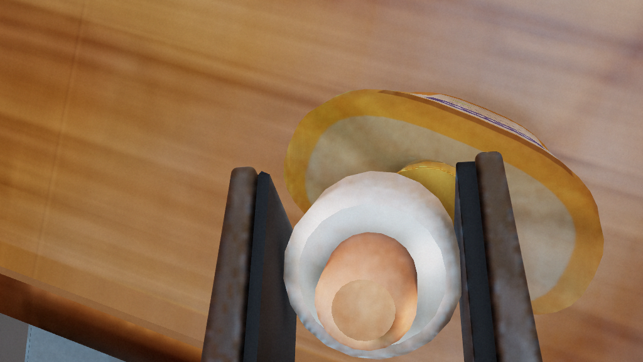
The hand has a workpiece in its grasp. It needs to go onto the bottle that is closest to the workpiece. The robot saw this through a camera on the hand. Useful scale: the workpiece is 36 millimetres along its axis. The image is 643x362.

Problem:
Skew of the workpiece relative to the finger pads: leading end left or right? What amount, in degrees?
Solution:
0°
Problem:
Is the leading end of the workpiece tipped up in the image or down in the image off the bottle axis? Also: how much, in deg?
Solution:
2° up
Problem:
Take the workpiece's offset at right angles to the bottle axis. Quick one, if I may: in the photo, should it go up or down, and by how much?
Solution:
Up, 2.9 mm
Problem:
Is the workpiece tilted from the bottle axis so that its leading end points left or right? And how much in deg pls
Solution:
6° left
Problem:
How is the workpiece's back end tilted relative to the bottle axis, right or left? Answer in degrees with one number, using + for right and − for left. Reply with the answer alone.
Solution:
6
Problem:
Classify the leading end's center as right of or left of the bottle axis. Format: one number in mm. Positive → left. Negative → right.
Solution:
8.2
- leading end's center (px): (377, 249)
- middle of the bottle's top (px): (423, 228)
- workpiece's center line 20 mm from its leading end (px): (370, 278)
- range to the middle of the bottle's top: 14.2 cm
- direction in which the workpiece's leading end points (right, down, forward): [0.14, -0.15, 0.98]
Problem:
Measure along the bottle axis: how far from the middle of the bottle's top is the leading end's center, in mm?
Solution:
Can't tell exactly when looking along the axis: roughly 4 to 19 mm. A side view would settle it.
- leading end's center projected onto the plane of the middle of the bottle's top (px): (383, 240)
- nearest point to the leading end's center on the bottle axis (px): (419, 236)
